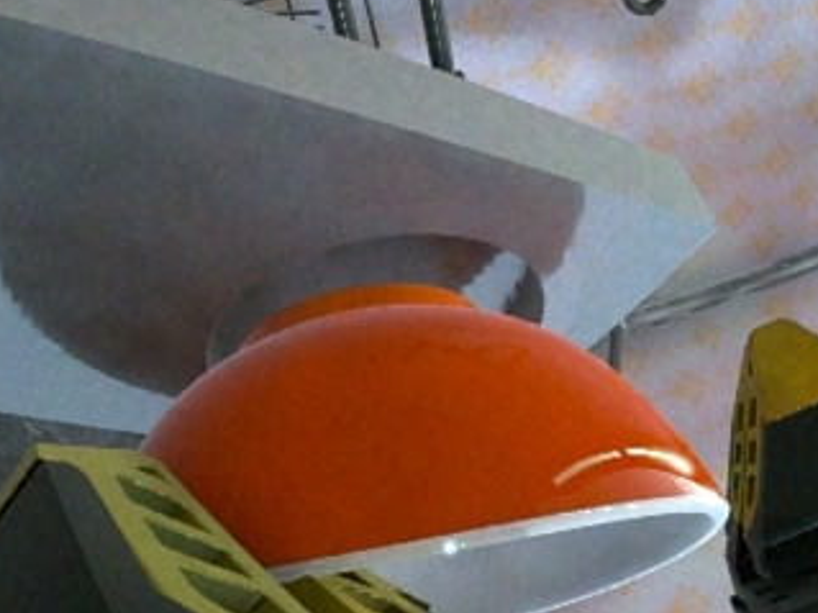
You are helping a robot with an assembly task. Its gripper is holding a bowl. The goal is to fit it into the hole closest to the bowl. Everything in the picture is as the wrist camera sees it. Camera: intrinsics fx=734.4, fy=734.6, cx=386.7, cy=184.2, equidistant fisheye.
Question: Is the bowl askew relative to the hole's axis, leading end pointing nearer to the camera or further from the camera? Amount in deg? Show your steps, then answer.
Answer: If it were straight, the bowl would be seen about 59° from end-on
It's seen about 62° from end-on
Its tail end leans 62 - 59 = 3° further from the camera, so its leading end points nearer to the camera
So: nearer, 3°
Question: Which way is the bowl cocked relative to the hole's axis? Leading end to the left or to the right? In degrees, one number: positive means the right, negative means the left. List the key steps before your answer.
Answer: Leading end at (362, 351)
50 mm back along its center line: (405, 580)
If it were straight, that would be at (409, 577)
The difference has a component of 4.8 px to the left
At about 5.49 px/mm, that's 4.8 / 5.49 = 0.9 mm
Its tail end leans asin(0.9 / 50) = 1° that way, so its leading end points to the right
So: 1
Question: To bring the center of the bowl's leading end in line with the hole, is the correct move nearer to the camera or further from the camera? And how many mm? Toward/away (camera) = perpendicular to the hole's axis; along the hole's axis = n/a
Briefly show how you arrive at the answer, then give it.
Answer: Leading end at (362, 351), hole at (380, 347)
Gap along the axis ≈ 12.9 mm
Pushed straight in, it lands at (353, 302)
Its miss has a component of 49.0 px nearer to the camera
Scale that way ≈ 2.29 px/mm
Offset = 49.0 / 2.29 = 21.4 mm
So: further, 21.4 mm
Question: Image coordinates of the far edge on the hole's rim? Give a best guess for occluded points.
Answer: (393, 419)
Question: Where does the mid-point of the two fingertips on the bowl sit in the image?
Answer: (142, 491)
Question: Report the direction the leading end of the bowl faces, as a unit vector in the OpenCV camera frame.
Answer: [-0.17, -0.74, 0.65]
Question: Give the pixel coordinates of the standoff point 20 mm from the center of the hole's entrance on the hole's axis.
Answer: (395, 418)
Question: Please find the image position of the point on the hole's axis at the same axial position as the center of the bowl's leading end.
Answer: (389, 392)
